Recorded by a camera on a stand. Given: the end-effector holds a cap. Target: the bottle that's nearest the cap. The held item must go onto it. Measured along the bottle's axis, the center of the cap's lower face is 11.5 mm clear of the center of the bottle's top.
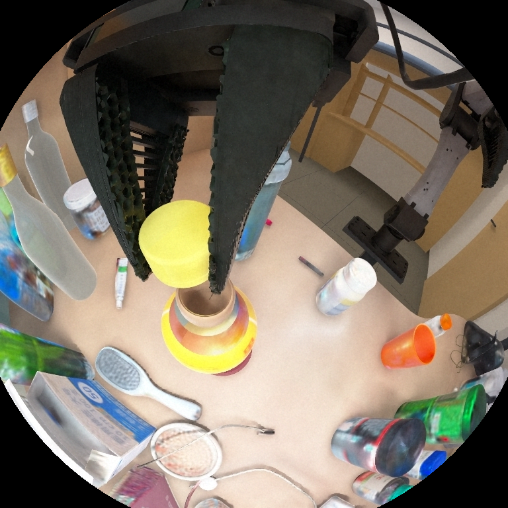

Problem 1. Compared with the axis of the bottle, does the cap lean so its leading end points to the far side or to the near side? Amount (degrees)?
0 degrees
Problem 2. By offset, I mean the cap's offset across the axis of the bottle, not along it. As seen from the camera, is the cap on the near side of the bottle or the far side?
far
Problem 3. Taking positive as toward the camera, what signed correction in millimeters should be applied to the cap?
+12.2 mm
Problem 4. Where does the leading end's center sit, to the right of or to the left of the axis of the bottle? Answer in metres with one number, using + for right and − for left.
-0.0057
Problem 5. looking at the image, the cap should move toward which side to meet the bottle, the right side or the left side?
the right side
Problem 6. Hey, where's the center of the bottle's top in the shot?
(205, 290)
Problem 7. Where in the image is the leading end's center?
(185, 254)
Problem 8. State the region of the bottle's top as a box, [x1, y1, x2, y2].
[176, 266, 233, 318]
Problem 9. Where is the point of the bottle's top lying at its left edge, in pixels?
(176, 295)
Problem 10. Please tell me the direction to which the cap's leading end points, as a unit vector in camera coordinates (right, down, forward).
[-0.11, 0.56, 0.82]
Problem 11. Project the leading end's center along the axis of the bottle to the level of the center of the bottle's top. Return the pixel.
(188, 268)
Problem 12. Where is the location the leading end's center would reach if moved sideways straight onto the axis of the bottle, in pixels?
(203, 278)
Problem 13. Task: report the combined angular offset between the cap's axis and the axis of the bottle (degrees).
4
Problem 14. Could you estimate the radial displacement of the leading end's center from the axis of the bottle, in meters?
0.0134
